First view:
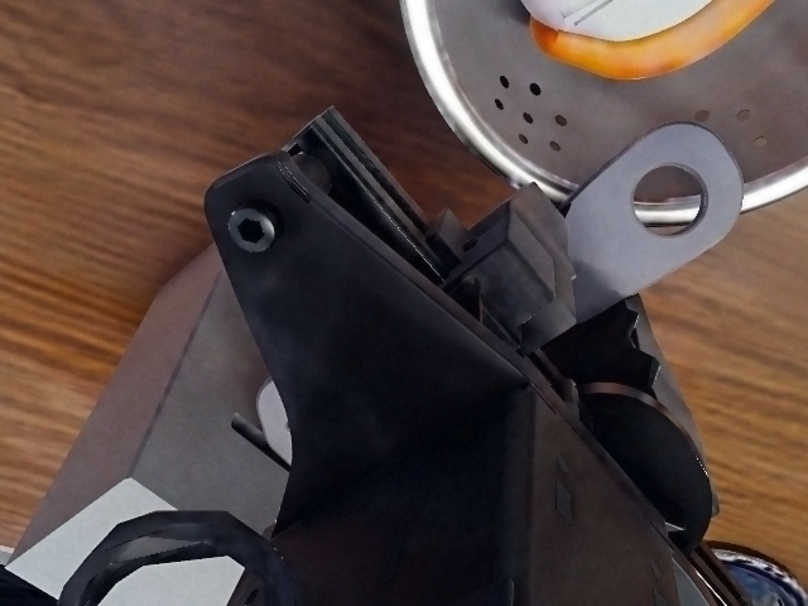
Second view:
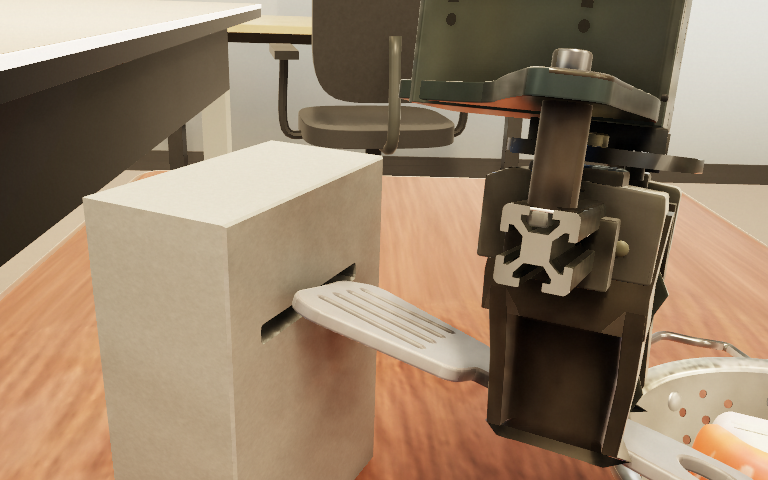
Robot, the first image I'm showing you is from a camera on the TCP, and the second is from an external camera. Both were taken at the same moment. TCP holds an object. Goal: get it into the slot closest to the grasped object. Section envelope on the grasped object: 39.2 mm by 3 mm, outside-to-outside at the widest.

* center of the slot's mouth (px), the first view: [308, 477]
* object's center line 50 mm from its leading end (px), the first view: [502, 324]
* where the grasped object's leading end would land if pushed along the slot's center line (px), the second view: [317, 287]
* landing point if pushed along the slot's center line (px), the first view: [300, 480]

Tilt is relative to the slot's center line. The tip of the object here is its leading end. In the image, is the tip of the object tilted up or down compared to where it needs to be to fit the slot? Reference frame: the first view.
down

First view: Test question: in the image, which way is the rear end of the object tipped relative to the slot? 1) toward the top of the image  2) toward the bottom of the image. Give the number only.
1
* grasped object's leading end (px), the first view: [302, 479]
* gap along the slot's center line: 0.6 mm
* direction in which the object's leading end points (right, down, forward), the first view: [-0.77, 0.62, 0.18]
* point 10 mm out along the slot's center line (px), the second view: [352, 308]

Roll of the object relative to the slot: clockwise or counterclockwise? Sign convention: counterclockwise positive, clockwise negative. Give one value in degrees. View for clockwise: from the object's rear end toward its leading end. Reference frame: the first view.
-17

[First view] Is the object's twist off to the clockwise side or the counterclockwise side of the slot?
clockwise
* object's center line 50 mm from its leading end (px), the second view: [523, 389]

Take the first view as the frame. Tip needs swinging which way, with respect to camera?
Away from the camera.

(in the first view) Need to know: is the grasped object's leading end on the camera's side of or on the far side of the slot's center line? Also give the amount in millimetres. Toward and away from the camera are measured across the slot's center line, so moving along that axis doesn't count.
camera's side, 2.8 mm

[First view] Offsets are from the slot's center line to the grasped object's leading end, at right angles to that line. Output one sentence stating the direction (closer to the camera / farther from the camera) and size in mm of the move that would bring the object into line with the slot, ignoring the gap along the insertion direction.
Move it 2.8 mm farther from the camera.
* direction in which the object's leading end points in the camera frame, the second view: [-0.85, -0.38, 0.35]
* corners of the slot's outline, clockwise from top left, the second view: [260, 325], [355, 261], [355, 278], [261, 346]
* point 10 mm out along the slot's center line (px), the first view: [344, 454]
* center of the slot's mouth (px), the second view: [313, 299]
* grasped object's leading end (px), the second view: [319, 288]

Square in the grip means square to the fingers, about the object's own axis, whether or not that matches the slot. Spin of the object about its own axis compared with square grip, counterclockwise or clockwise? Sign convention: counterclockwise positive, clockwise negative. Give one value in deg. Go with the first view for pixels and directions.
-5
